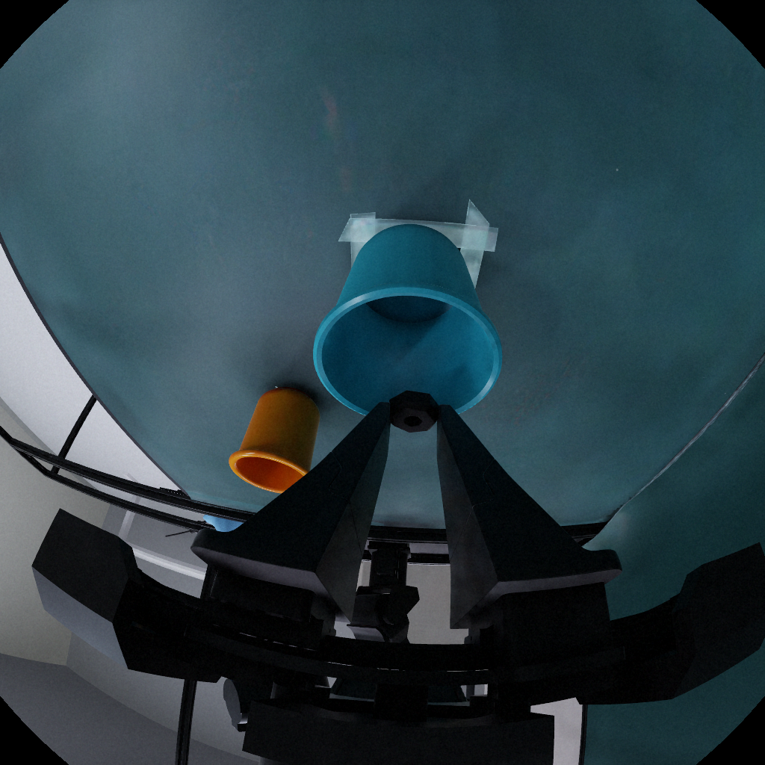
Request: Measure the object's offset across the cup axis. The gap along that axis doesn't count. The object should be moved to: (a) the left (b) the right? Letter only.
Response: a
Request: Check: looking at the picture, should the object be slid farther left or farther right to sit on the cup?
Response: Farther left
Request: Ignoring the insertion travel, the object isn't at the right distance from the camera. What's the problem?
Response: It's too far from the camera.
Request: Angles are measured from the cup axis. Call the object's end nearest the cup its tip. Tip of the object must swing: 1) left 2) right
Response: 1
